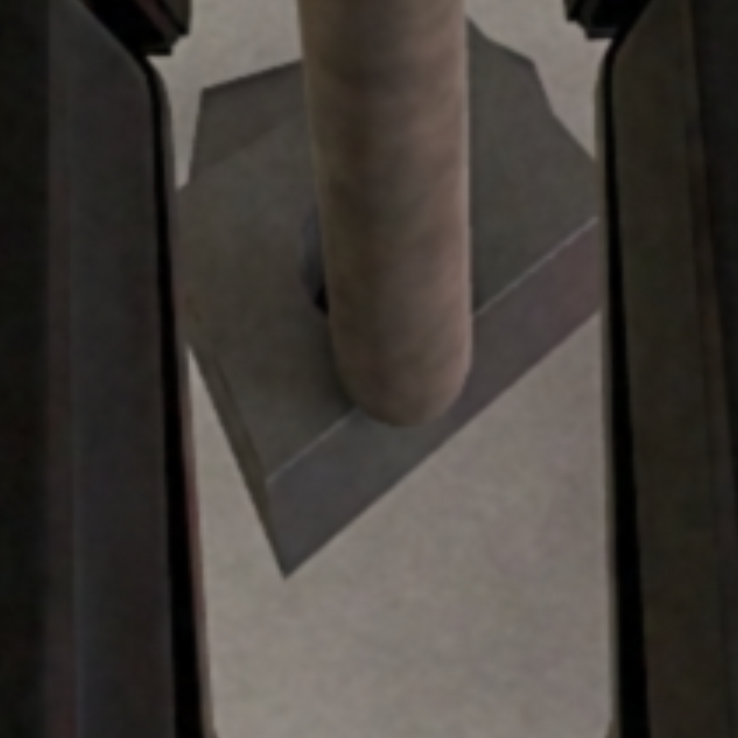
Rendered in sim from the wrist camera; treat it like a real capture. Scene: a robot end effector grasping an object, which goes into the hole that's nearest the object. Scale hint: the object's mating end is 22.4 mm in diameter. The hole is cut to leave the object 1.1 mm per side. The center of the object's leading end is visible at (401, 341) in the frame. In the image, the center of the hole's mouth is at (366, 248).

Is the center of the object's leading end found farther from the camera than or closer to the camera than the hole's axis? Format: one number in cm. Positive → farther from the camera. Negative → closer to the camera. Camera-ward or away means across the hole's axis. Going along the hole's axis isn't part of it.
-1.50

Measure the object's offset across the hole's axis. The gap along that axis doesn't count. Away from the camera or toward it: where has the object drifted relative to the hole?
Toward it

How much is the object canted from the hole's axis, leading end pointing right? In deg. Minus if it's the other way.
-1

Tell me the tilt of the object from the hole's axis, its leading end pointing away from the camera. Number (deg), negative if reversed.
+1

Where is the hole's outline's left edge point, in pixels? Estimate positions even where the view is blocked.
(296, 257)

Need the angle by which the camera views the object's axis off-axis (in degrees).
27°

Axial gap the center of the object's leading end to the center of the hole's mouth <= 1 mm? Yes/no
yes

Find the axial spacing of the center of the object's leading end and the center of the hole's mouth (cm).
0.07 cm

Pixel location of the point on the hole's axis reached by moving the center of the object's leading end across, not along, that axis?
(366, 246)

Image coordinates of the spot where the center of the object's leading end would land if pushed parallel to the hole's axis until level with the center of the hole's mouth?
(401, 344)
